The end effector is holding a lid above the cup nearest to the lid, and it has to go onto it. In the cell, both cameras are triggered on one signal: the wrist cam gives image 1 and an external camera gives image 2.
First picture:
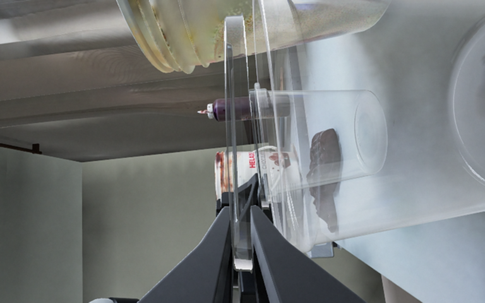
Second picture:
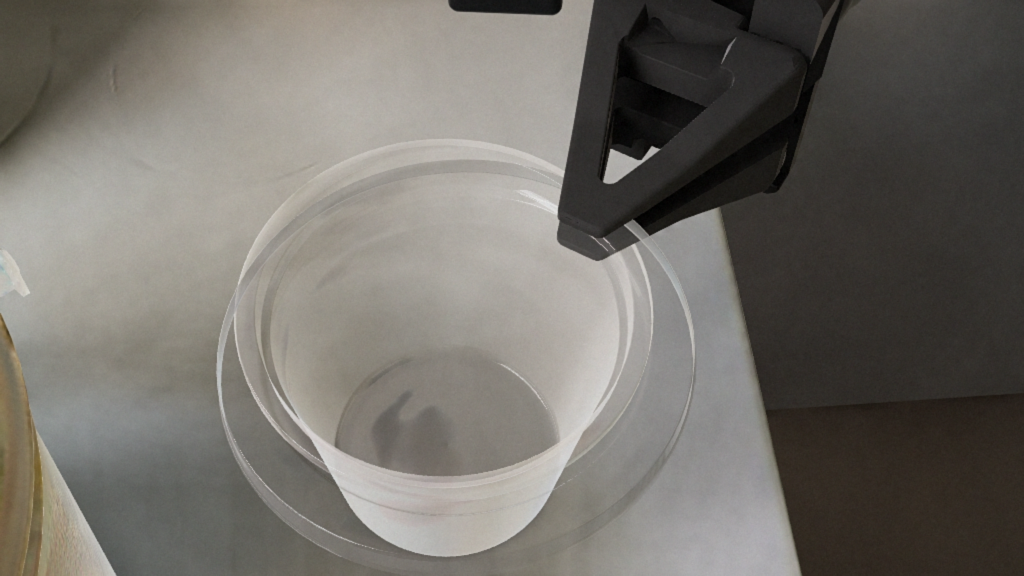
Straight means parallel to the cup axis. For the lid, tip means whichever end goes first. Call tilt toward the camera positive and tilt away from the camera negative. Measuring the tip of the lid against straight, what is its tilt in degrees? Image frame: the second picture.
+4°

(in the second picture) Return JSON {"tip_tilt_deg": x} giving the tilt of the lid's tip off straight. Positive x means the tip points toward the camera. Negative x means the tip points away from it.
{"tip_tilt_deg": 4}

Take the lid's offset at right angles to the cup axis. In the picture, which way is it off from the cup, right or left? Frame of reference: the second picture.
right

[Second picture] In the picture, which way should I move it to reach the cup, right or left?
left

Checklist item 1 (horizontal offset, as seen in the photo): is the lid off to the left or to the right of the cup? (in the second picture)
Right

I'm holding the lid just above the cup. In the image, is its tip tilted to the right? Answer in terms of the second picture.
Yes

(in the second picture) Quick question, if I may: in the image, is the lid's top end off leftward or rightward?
It is off 4° leftward.

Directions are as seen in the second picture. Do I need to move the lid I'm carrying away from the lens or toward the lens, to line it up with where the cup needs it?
I need to move it away from the lens.

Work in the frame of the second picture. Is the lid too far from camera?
No

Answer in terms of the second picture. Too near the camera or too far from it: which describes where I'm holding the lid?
Too near the camera.
